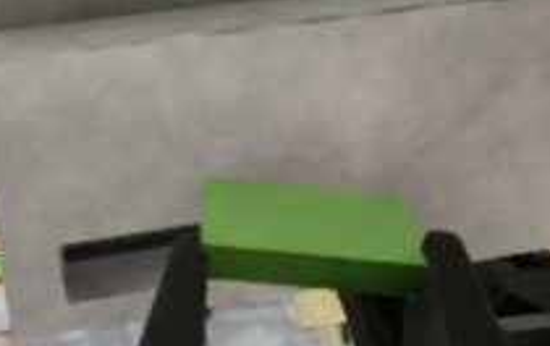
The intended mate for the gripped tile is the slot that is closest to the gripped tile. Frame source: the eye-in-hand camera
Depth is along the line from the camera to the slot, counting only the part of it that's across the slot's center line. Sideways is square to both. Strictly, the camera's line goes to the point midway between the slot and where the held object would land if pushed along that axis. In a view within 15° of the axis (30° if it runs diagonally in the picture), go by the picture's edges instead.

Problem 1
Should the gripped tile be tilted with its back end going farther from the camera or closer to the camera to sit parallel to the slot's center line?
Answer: Farther
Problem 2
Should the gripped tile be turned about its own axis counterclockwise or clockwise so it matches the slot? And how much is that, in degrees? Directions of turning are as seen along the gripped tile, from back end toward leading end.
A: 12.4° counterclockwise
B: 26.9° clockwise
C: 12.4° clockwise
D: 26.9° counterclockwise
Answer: A
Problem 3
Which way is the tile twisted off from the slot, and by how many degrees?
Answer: Clockwise, 12.4°
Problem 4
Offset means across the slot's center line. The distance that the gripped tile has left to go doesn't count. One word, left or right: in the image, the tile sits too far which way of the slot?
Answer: right
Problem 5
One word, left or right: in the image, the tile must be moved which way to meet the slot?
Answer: left
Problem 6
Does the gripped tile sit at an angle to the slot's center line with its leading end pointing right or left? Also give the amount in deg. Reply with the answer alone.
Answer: 7.6° right
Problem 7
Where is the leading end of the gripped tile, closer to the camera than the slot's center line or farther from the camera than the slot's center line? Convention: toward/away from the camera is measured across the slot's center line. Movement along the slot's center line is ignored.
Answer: Closer
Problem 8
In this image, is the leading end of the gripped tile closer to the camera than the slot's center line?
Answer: Yes
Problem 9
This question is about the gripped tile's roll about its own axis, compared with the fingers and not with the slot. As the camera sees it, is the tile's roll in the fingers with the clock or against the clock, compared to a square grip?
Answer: with the clock
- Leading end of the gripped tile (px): [302, 199]
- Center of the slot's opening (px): [173, 257]
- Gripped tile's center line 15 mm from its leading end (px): [311, 240]
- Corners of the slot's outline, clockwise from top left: [56, 246], [277, 210], [283, 268], [66, 304]
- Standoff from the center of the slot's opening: 11.2 mm
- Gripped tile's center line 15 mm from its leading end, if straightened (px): [331, 242]
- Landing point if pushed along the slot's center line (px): [284, 173]
